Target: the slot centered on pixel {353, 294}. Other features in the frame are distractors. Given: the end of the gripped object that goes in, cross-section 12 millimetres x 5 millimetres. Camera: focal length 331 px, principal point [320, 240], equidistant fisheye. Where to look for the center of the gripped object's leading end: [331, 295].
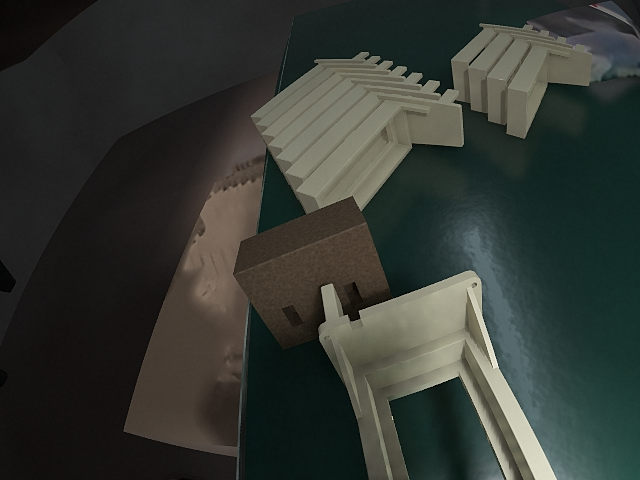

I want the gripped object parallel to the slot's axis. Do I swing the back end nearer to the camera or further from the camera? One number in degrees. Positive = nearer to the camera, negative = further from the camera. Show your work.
If it were straight, the gripped object would be seen about 38° from end-on
It's seen about 40° from end-on
Its back end leans 40 - 38 = 2° further from the camera, so its leading end points nearer to the camera
Answer: 2
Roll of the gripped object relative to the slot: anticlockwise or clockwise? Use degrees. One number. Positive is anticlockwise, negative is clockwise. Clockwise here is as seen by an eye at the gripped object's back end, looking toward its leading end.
-2
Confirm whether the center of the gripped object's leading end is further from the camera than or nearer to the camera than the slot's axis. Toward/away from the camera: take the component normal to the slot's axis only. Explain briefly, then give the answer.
Leading end at [331, 295], slot at [353, 294]
Gap along the axis ≈ 9.9 mm
Pushed straight in, it lands at [328, 281]
Its miss has a component of 18.6 px nearer to the camera
Scale that way ≈ 1.82 px/mm
Offset = 18.6 / 1.82 = 10.2 mm
Answer: nearer
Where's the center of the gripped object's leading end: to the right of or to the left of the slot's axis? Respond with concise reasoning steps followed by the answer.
Leading end at [331, 295], slot at [353, 294]
Gap along the axis ≈ 9.9 mm
Pushed straight in, it lands at [328, 281]
Its miss has a component of 21.2 px to the left
Scale that way ≈ 2.3 px/mm
Offset = 21.2 / 2.3 = 9.2 mm
Answer: left
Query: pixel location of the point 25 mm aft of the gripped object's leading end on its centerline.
[339, 340]
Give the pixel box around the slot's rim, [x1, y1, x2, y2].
[342, 281, 363, 306]
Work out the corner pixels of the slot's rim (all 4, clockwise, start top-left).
[342, 286], [354, 281], [363, 301], [351, 306]
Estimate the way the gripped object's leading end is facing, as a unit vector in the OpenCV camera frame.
[-0.09, -0.50, 0.86]
